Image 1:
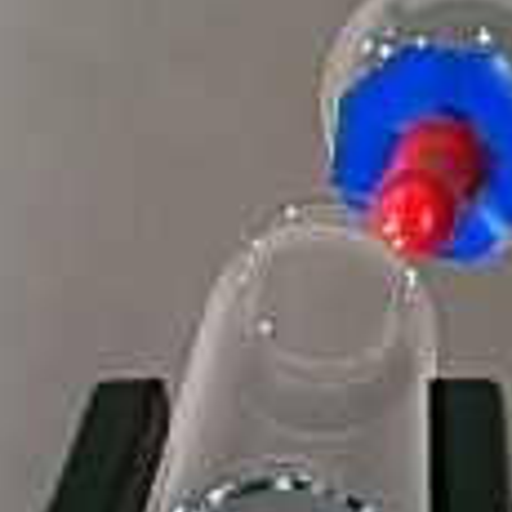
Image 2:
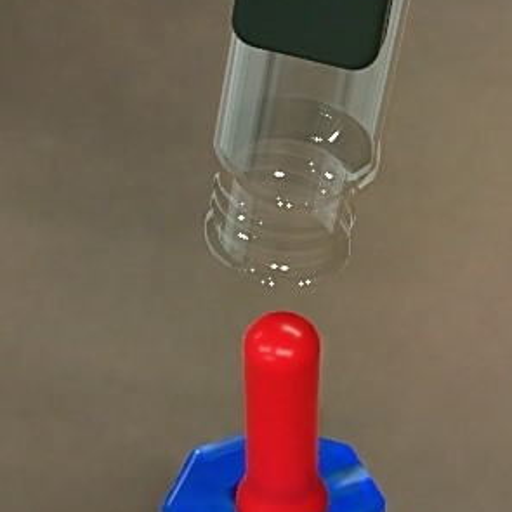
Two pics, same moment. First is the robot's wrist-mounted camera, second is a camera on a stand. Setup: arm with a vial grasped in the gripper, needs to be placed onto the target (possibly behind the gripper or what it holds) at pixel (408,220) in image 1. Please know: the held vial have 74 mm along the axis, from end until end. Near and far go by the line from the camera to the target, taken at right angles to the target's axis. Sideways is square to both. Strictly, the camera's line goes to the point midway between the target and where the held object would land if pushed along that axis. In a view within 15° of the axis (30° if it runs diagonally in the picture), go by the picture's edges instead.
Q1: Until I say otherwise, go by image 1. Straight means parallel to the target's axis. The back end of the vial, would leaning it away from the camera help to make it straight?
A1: No
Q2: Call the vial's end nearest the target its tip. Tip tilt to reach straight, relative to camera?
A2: 3° away from the camera.
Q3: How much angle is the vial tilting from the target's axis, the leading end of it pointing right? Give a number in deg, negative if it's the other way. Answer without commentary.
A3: -10
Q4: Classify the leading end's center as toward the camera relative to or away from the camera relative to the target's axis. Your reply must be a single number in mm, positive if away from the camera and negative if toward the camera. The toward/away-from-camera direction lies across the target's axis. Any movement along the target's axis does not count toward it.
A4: +4.8
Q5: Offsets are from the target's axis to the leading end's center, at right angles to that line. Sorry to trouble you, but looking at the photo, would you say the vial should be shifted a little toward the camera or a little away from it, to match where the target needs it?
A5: toward
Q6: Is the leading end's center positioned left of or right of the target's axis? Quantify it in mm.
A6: 5.7 mm left
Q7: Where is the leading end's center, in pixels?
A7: (326, 272)
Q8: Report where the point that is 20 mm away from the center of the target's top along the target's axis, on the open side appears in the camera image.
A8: (388, 256)
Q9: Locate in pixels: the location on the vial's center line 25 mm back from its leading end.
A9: (316, 358)
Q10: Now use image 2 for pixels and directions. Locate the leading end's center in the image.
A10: (276, 244)
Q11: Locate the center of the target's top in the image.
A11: (281, 324)
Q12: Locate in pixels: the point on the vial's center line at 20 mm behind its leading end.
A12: (296, 142)
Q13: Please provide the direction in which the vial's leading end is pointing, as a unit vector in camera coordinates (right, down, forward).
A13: [-0.19, 0.79, 0.58]
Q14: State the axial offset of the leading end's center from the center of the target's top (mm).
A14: 24.6
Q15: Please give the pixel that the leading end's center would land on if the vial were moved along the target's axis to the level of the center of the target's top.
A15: (276, 356)
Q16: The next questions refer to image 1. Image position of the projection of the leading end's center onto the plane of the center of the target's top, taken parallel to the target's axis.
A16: (357, 227)
